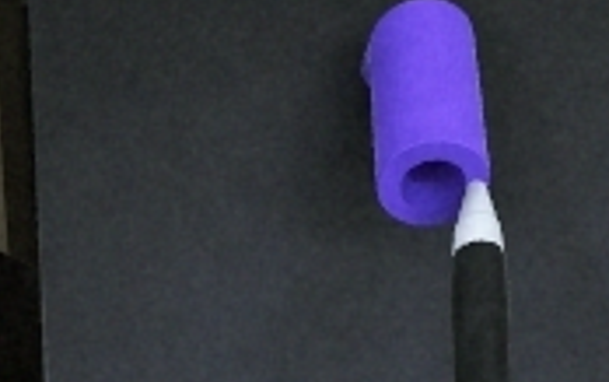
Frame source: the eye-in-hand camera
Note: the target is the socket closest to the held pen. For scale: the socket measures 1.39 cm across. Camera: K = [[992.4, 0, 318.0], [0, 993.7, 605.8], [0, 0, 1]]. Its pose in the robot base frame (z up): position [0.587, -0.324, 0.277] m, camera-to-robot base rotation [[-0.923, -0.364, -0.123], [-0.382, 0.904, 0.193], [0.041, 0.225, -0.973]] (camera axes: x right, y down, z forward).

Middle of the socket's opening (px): (433, 185)
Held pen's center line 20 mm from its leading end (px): (478, 263)
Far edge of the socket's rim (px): (436, 209)
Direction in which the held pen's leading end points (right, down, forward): [0.03, -0.93, 0.35]
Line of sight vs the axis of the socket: 46°
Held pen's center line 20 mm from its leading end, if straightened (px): (484, 262)
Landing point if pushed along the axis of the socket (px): (476, 185)
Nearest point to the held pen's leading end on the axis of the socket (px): (433, 186)
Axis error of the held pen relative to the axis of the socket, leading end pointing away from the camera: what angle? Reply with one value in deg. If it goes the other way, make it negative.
0
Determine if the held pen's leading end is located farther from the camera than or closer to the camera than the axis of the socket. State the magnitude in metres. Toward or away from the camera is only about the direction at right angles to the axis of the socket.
0.0020 m farther
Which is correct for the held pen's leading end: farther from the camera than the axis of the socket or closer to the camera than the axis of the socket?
Farther
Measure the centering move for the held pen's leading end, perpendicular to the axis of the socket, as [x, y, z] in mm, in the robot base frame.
[8.4, 3.6, -0.1]
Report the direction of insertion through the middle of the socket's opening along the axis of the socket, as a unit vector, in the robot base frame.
[0.32, -0.76, -0.57]
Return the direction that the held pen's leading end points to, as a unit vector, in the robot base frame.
[0.27, -0.79, -0.55]
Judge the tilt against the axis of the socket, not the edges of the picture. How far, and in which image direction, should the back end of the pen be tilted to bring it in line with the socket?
3° to the right
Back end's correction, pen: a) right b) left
a
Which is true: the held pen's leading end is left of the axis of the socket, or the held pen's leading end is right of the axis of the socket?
Right
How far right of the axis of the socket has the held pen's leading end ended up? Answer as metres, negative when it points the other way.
0.0089
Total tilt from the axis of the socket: 3°
